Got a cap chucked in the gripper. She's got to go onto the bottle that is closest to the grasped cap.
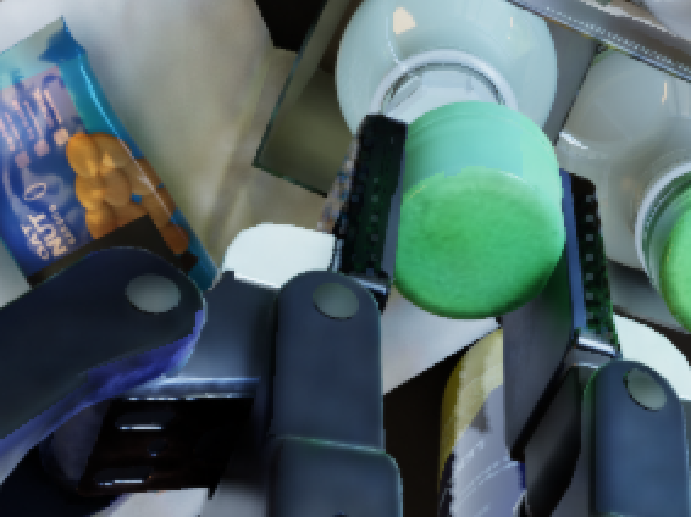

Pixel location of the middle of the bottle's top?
x=441, y=148
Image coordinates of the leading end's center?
x=471, y=177
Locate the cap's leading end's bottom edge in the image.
x=471, y=250
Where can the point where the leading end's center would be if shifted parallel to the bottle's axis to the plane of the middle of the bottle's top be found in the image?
x=470, y=157
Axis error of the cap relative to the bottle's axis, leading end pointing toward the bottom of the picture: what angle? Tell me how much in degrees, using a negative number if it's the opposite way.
-17
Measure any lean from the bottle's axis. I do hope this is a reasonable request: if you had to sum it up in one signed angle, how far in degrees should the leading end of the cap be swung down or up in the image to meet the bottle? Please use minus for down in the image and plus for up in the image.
-17°
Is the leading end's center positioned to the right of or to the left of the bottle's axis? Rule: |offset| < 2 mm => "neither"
Right
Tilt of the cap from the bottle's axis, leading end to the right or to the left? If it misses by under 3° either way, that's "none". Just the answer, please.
none
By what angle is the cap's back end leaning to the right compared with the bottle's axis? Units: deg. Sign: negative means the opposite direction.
0
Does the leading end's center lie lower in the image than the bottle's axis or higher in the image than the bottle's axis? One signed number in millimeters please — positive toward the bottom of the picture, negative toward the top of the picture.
1
